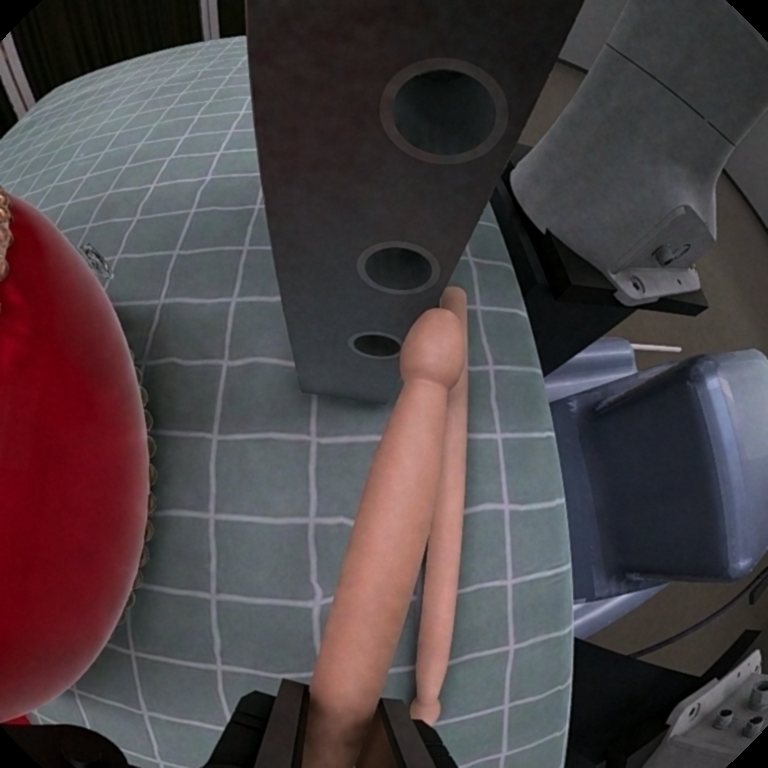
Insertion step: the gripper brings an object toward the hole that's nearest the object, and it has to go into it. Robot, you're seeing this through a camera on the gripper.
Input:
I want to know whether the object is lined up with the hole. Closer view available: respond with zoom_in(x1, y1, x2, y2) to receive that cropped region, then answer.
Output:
zoom_in(220, 210, 640, 630)
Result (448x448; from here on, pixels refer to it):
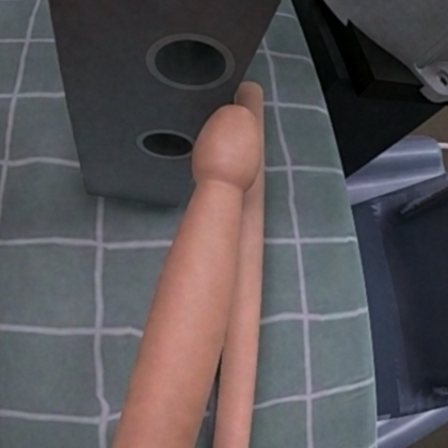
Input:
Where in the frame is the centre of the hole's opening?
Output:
[190, 64]
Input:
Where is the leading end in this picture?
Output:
[237, 109]
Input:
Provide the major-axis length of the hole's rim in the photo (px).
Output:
72 px
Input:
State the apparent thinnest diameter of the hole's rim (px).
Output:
45 px
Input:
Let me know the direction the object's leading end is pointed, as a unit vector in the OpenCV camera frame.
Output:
[0.25, -0.93, 0.28]
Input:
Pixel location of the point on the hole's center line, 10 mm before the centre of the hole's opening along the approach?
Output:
[186, 101]
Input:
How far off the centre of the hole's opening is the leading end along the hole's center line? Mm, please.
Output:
7.9 mm
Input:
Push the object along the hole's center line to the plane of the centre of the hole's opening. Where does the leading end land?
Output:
[237, 80]
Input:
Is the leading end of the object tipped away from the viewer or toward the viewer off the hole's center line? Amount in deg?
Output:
Toward, 4 degrees
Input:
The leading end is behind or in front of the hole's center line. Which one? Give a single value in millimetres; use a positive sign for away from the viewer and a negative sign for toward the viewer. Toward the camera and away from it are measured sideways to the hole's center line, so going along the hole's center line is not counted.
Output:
+5.0
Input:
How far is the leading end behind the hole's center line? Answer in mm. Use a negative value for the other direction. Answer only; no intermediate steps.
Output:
+5.0
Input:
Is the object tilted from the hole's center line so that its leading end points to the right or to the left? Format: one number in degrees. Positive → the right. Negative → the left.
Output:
+9
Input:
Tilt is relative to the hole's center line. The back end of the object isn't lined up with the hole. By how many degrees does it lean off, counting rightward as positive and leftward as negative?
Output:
-9°
